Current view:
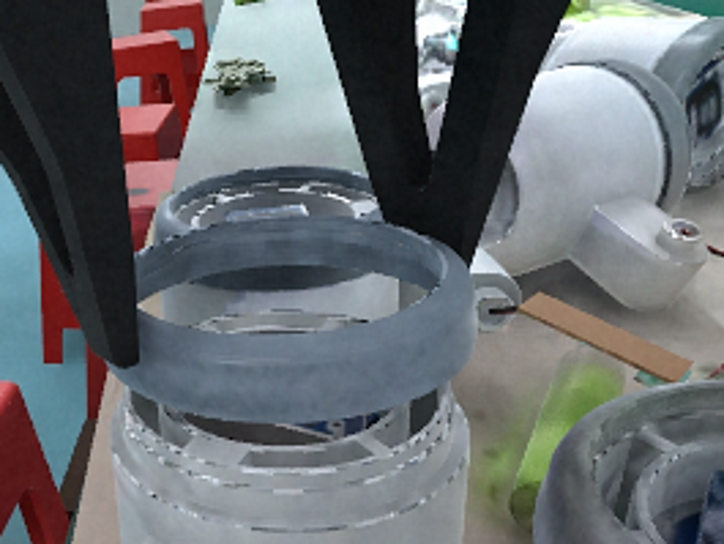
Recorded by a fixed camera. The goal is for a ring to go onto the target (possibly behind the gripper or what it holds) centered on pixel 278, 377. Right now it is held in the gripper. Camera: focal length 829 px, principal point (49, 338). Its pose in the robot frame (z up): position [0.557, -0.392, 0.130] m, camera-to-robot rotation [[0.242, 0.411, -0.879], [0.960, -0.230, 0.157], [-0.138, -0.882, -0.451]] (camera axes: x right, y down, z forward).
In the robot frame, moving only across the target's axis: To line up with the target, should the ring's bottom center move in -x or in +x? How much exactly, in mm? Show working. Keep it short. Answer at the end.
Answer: Move right ≈ 0.0 mm, along [0.46, 0.89, 0.00]
Move away from the camera ≈ -7.1 mm, along [-0.89, 0.46, 0.00]
x: 0.0 × 0.46 + -7.1 × -0.89 = 6.3 mm
So: 6.3 mm +x
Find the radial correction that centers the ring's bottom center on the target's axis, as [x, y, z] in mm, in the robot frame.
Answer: [6.2, -3.3, 0.0]
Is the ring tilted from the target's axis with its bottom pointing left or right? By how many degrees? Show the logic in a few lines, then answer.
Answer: Bottom at (277, 329)
10 mm back along its center line: (276, 274)
If it were straight, that would be at (277, 275)
The difference has a component of 0.9 px left
At about 6.33 px/mm, that's 0.9 / 6.33 = 0.1 mm
Its back end leans asin(0.1 / 10) = 1° that way, so its bottom points right
So: 1° right
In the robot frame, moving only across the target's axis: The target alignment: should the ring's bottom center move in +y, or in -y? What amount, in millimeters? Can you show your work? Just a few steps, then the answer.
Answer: Move right ≈ 0.0 mm, along [0.46, 0.89, 0.00]
Move away from the camera ≈ -7.1 mm, along [-0.89, 0.46, 0.00]
y: 0.0 × 0.89 + -7.1 × 0.46 = -3.3 mm
So: 3.3 mm -y
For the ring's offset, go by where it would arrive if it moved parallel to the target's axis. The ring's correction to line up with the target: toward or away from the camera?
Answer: Toward
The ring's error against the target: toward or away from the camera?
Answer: Away
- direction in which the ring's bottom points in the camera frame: [0.15, 0.89, 0.43]
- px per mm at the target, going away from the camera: 3.1
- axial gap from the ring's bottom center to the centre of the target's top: 5.3 mm
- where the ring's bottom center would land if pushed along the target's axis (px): (278, 356)
